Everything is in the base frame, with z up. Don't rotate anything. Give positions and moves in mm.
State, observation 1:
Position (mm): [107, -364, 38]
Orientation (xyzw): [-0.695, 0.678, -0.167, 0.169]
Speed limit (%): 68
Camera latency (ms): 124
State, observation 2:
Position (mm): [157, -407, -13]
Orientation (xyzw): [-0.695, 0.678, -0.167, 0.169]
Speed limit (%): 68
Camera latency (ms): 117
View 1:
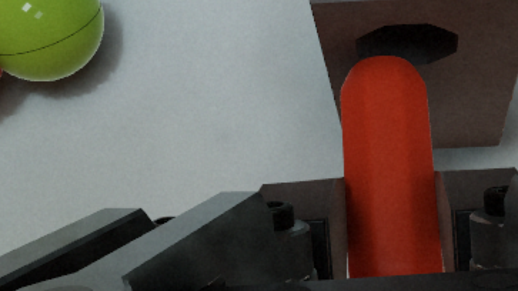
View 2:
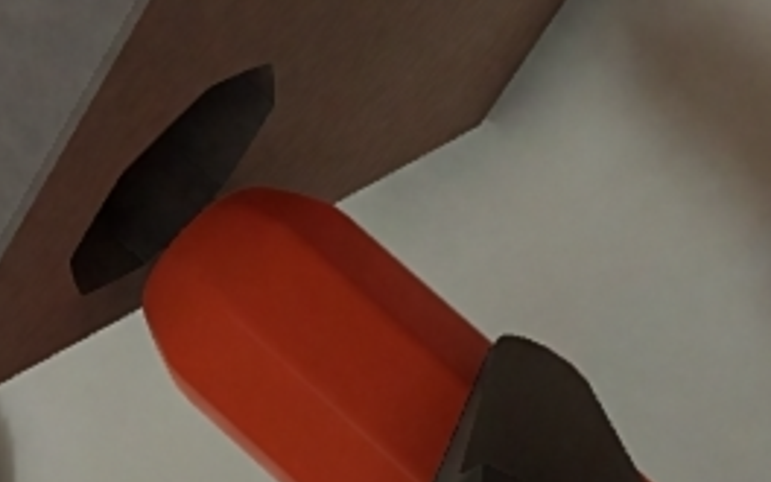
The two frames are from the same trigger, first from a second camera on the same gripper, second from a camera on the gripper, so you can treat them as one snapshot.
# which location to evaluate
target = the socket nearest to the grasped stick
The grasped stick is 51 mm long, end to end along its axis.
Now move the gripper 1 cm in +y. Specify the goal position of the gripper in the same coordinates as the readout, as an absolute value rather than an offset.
[157, -397, -13]

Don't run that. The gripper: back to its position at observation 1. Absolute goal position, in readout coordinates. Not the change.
[107, -364, 38]
